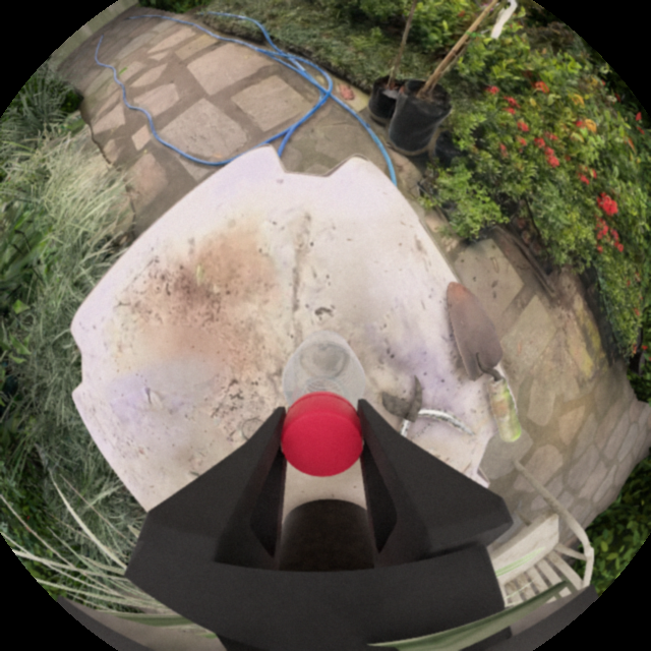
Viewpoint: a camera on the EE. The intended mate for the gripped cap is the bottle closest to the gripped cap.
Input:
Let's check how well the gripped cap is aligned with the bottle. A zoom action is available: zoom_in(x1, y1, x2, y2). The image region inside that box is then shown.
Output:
zoom_in(250, 350, 390, 490)
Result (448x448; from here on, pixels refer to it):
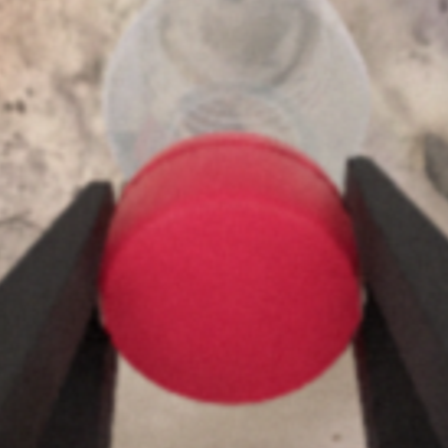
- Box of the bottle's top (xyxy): [159, 125, 306, 259]
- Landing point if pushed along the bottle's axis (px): [234, 165]
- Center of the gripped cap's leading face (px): [231, 238]
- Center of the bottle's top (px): [232, 194]

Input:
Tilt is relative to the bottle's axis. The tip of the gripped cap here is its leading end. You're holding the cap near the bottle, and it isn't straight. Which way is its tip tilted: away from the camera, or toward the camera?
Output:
toward

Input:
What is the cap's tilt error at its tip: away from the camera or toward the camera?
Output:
The tip is off by 5° toward the camera.
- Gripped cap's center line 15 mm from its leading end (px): [230, 298]
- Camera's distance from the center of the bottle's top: 14.6 cm
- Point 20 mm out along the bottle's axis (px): [230, 242]
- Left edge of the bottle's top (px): [157, 190]

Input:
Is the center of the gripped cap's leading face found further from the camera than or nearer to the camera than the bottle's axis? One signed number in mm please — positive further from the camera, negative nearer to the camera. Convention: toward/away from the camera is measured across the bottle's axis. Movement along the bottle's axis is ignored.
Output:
-5.3
